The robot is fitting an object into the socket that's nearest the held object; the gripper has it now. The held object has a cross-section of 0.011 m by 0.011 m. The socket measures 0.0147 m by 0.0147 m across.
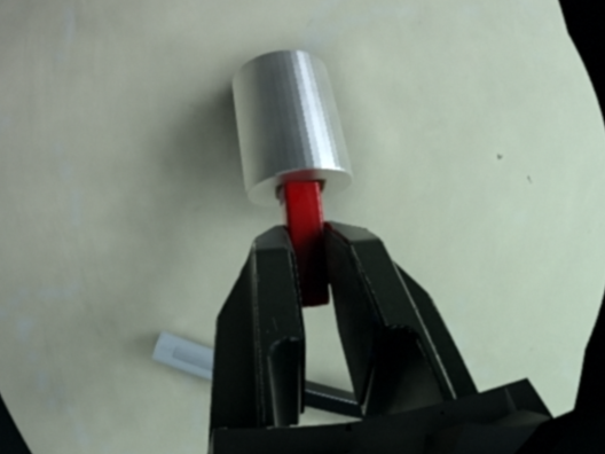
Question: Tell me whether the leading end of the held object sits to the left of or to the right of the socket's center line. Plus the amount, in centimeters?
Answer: left, 0.04 cm

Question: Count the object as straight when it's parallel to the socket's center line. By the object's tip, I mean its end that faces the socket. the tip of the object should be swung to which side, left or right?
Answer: left

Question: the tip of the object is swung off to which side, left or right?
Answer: right

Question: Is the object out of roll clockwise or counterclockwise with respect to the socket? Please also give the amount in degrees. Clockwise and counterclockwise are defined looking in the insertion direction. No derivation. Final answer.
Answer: clockwise, 10 degrees

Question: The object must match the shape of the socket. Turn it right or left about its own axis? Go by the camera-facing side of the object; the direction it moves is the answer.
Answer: left

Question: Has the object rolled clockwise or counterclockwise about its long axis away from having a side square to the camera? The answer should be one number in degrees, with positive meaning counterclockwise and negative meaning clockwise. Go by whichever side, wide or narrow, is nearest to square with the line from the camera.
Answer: -14

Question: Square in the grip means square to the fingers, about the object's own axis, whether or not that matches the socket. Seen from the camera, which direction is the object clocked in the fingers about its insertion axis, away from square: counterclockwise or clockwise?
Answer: clockwise

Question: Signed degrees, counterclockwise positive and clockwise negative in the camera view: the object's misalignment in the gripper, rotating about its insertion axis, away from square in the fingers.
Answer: -8°

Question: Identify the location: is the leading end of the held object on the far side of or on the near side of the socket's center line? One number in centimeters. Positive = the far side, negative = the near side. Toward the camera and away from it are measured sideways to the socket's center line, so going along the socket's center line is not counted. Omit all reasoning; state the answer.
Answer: -0.50

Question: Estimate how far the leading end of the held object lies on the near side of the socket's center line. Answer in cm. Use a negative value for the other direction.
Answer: 0.50

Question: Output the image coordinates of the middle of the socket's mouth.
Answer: (300, 189)

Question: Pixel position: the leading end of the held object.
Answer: (298, 188)

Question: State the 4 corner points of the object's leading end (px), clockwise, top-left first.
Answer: (283, 181), (320, 181), (311, 193), (277, 194)

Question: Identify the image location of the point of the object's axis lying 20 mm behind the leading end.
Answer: (305, 254)

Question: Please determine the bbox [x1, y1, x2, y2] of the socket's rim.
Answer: [276, 178, 325, 200]

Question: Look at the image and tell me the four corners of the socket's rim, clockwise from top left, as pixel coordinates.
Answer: (276, 185), (325, 178), (321, 194), (277, 200)

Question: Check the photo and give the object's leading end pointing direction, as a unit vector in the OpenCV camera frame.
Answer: [-0.07, -0.96, 0.27]

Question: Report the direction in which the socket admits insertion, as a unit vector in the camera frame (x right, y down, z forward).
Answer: [-0.14, -0.95, 0.27]

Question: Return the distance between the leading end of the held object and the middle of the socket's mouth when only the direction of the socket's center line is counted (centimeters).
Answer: 0.10 cm

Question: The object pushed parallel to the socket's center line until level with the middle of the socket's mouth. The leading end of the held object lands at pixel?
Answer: (297, 184)
